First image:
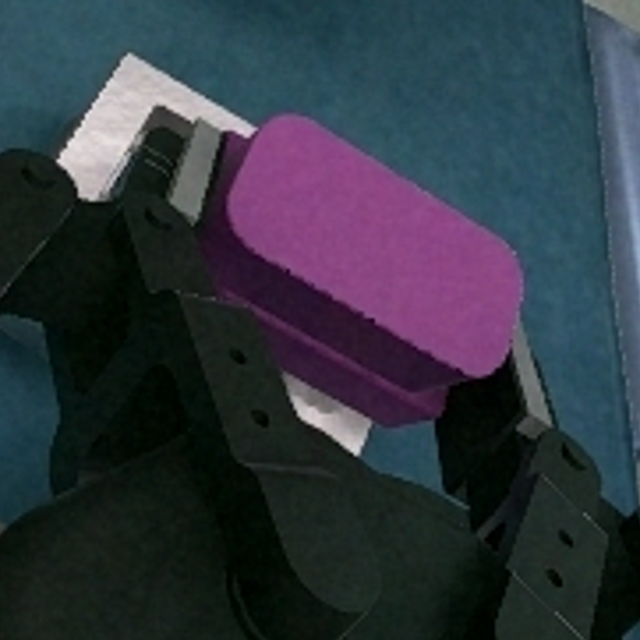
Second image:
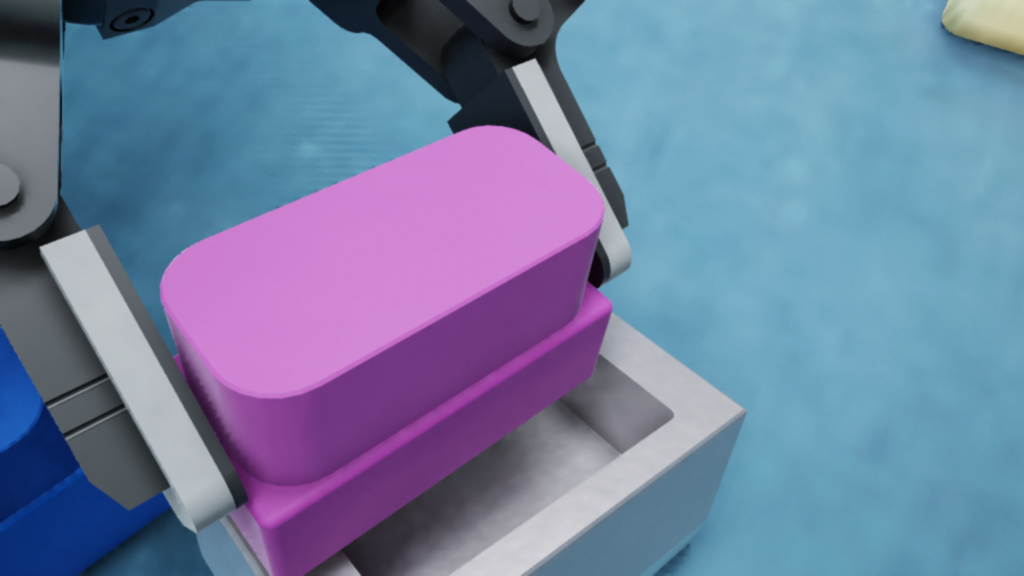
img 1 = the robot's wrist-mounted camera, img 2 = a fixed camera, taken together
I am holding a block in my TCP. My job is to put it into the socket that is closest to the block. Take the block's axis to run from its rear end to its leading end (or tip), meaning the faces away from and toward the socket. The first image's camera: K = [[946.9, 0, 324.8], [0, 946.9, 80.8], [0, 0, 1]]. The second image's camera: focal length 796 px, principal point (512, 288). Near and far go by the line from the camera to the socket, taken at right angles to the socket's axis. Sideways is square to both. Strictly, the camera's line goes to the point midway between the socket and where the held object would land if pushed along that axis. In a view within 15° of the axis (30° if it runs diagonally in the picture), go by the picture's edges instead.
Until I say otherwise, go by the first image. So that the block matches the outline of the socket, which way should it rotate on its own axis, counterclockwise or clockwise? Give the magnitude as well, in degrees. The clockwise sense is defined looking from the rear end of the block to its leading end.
1 degree clockwise

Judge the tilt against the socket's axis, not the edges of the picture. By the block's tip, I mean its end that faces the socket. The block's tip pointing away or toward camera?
toward
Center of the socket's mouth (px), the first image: (246, 234)
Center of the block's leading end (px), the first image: (292, 293)
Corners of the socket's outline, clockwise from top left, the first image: (156, 101), (396, 242), (339, 371), (80, 226)
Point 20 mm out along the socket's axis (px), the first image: (272, 215)
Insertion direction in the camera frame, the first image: [-0.33, 0.34, 0.88]
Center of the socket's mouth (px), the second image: (491, 441)
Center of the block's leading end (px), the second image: (400, 403)
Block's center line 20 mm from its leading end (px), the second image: (401, 327)
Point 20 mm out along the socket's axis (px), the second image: (498, 359)
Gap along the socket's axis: 10 mm
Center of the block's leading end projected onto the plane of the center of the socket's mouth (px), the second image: (401, 443)
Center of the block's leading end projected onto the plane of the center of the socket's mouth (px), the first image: (278, 299)
